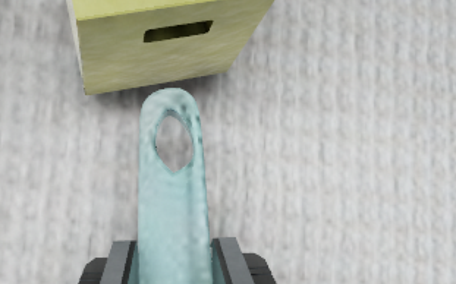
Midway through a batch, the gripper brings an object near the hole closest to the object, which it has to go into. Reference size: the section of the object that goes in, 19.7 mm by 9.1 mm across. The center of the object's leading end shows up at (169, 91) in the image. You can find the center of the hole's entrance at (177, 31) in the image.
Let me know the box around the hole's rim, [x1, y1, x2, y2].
[142, 19, 214, 43]

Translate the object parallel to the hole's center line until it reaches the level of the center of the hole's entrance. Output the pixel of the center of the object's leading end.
(161, 50)

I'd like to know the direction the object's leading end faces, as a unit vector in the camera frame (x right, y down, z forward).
[-0.04, -0.98, 0.18]

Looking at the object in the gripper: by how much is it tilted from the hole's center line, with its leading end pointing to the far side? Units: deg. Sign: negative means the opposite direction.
5

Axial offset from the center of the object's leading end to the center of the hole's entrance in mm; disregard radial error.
13.7 mm

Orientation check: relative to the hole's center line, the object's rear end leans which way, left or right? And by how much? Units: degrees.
left, 10°

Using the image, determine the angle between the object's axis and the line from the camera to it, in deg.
70°

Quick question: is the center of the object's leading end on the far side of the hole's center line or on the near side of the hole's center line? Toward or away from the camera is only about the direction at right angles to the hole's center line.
far side

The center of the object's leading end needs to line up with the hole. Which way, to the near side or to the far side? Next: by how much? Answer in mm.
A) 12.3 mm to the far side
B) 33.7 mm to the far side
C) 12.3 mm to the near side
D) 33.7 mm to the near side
C

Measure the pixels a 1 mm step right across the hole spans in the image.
3.4

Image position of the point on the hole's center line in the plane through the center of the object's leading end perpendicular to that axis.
(187, 75)

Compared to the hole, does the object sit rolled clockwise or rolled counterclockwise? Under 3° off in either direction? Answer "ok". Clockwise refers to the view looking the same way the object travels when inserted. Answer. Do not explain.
counterclockwise

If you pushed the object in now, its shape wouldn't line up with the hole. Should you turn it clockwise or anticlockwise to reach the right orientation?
Turn it clockwise.

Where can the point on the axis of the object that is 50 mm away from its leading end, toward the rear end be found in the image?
(175, 250)

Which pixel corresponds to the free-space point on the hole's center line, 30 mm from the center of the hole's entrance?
(199, 129)

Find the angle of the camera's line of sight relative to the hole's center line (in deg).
69°

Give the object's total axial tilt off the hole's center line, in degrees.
11°
